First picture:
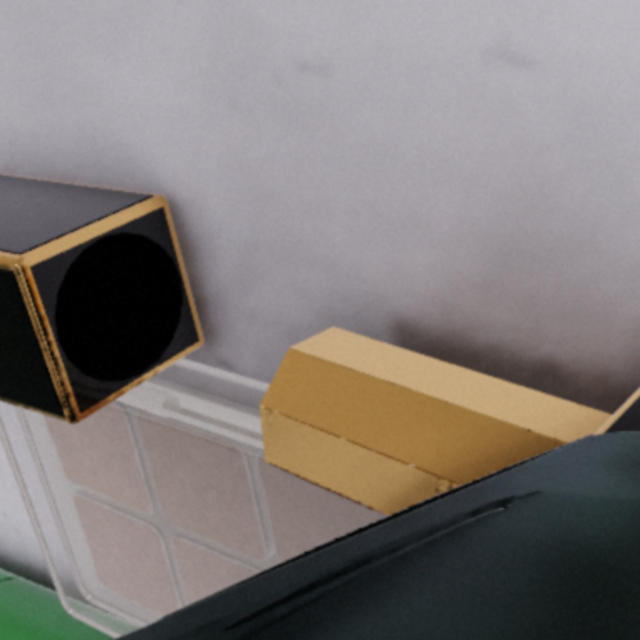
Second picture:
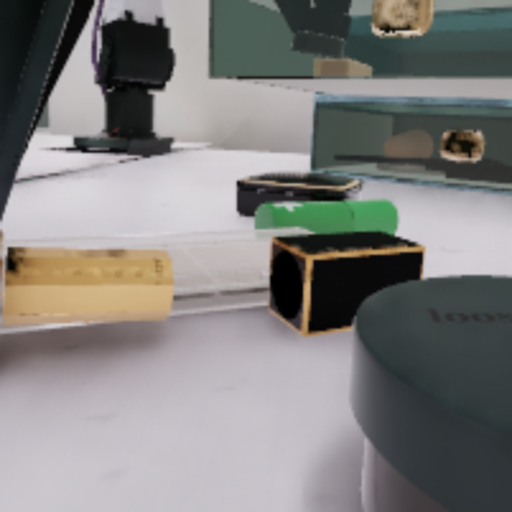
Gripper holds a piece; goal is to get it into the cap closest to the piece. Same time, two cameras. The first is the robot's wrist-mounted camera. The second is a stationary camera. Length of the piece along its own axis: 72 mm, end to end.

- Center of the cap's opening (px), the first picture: [122, 307]
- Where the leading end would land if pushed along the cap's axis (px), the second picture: [276, 274]
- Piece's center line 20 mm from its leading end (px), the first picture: [463, 458]
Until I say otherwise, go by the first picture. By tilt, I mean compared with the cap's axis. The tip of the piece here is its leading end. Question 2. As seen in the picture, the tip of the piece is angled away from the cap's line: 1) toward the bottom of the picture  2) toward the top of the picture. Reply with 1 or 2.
2
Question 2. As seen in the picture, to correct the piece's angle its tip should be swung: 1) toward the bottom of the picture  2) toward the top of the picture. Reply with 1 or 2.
1
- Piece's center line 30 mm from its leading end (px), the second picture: [32, 285]
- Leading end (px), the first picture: [317, 403]
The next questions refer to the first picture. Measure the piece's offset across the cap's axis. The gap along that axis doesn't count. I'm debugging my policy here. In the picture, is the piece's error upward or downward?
Downward
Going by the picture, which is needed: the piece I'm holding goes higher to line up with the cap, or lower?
higher
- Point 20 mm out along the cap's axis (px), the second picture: [215, 292]
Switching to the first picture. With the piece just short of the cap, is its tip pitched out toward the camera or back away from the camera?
Back away from the camera
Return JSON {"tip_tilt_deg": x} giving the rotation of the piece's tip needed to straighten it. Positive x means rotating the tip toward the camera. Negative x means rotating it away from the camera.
{"tip_tilt_deg": 2}
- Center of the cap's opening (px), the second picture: [286, 284]
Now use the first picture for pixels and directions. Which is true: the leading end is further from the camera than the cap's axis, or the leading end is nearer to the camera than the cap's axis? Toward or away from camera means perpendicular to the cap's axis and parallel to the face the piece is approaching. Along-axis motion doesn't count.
Further
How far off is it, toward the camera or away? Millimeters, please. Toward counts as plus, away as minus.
-2.7 mm
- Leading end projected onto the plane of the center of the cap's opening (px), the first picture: [127, 354]
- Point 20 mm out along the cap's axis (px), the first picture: [240, 333]
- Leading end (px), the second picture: [165, 284]
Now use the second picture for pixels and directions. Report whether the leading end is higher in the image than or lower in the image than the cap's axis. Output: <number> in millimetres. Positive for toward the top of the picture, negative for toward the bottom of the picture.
3.1
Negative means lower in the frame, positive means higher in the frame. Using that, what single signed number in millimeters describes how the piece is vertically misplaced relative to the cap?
+3.1 mm
